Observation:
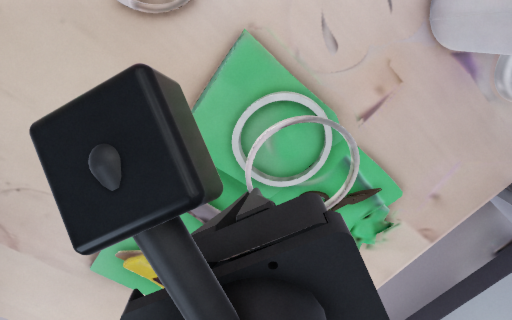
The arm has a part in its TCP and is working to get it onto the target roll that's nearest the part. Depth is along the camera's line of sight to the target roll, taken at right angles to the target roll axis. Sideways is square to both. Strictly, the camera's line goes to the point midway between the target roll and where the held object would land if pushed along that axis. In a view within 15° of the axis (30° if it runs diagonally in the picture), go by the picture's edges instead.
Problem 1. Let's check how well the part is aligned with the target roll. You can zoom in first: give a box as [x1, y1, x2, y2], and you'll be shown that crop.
[170, 40, 370, 240]
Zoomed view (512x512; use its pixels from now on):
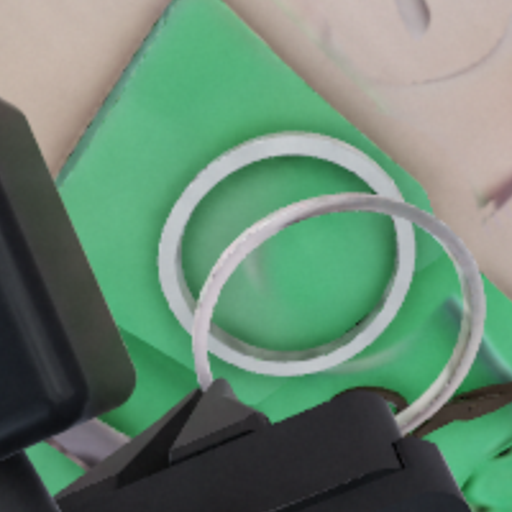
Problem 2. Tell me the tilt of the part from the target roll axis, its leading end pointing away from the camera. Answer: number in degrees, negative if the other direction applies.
-1
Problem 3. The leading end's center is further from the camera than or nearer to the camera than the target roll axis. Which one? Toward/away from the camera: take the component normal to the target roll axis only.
Further
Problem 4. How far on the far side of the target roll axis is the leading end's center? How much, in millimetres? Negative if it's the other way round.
9.6
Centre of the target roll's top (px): [288, 265]
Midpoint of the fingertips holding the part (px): [218, 399]
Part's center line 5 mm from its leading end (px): [338, 342]
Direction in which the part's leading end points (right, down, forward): [-0.05, -0.42, 0.90]
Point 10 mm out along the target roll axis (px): [292, 276]
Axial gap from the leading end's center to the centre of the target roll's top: 39.0 mm
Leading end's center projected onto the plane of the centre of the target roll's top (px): [311, 284]
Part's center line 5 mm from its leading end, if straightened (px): [338, 342]
